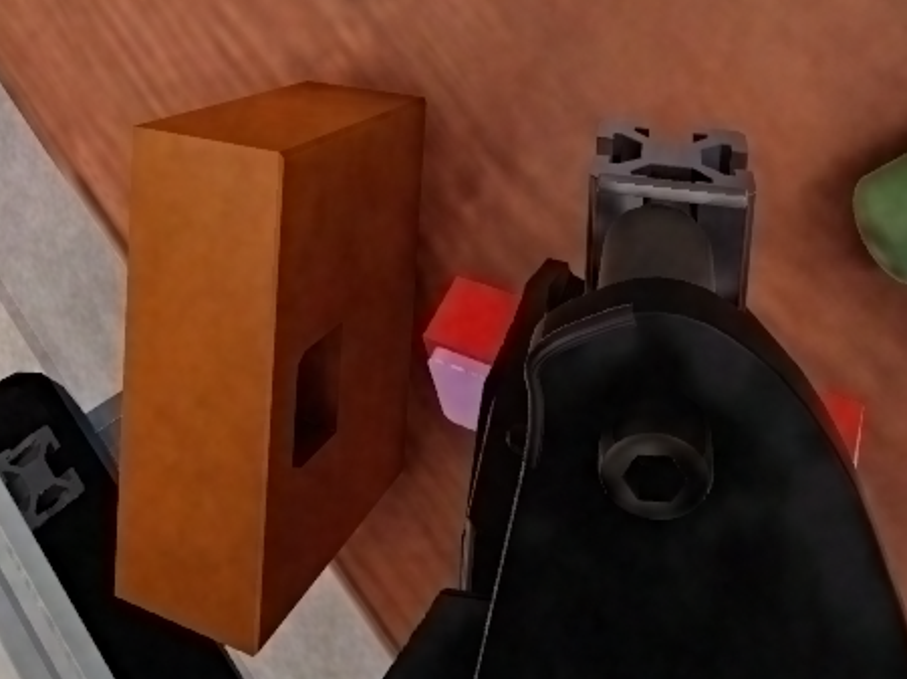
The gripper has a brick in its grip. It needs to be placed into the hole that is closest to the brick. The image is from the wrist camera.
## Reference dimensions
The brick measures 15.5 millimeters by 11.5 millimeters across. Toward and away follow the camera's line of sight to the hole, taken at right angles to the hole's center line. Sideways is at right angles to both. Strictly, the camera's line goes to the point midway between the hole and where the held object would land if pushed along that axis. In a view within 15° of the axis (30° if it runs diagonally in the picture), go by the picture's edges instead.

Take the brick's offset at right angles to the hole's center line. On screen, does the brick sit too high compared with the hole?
Yes
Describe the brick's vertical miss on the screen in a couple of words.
Too far up
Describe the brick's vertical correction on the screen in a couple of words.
Move it down
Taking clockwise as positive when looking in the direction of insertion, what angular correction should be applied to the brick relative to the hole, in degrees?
33°
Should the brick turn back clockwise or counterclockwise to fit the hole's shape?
clockwise
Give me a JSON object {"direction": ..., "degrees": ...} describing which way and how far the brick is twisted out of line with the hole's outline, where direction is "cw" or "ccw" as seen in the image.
{"direction": "ccw", "degrees": 33}
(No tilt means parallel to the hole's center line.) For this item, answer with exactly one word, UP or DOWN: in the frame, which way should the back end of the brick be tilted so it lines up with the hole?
UP
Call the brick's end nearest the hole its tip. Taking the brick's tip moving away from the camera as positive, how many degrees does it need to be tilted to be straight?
-5°
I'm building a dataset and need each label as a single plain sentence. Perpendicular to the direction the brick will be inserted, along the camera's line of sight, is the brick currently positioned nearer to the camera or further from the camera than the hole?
It is positioned nearer to the camera.
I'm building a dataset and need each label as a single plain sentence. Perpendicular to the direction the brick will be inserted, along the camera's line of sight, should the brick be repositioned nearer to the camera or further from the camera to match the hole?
It should be repositioned further from the camera.
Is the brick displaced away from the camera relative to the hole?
No
